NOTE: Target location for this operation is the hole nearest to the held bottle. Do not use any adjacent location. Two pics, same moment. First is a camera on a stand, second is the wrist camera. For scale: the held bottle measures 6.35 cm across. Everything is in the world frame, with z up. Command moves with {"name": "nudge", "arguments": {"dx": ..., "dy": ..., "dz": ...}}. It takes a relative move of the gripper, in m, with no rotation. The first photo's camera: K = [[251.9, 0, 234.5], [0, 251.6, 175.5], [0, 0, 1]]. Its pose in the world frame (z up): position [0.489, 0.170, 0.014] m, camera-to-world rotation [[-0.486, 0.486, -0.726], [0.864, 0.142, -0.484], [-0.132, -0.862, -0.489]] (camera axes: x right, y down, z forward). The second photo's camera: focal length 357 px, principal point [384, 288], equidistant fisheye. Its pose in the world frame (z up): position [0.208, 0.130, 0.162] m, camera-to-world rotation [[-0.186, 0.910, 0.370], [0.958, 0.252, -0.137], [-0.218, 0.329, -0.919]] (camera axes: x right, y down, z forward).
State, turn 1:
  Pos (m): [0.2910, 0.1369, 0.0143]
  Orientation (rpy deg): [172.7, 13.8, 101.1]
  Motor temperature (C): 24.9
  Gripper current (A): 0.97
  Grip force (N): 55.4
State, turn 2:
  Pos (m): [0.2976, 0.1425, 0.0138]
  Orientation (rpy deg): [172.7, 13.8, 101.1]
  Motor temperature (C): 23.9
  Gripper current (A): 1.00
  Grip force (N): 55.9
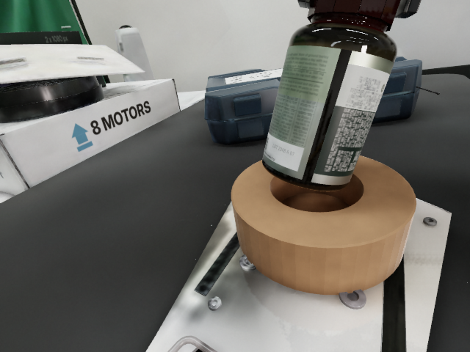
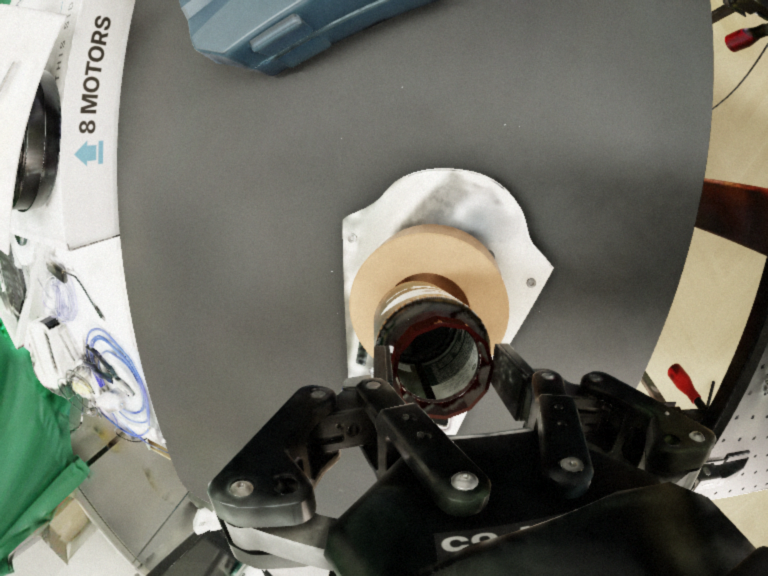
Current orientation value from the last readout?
[172.7, 13.8, 101.1]

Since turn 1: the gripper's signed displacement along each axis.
[0.0066, 0.0056, -0.0005]

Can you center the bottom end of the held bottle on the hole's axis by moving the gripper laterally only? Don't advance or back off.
{"name": "nudge", "arguments": {"dx": -0.0043, "dy": 0.0077, "dz": 0.0000}}
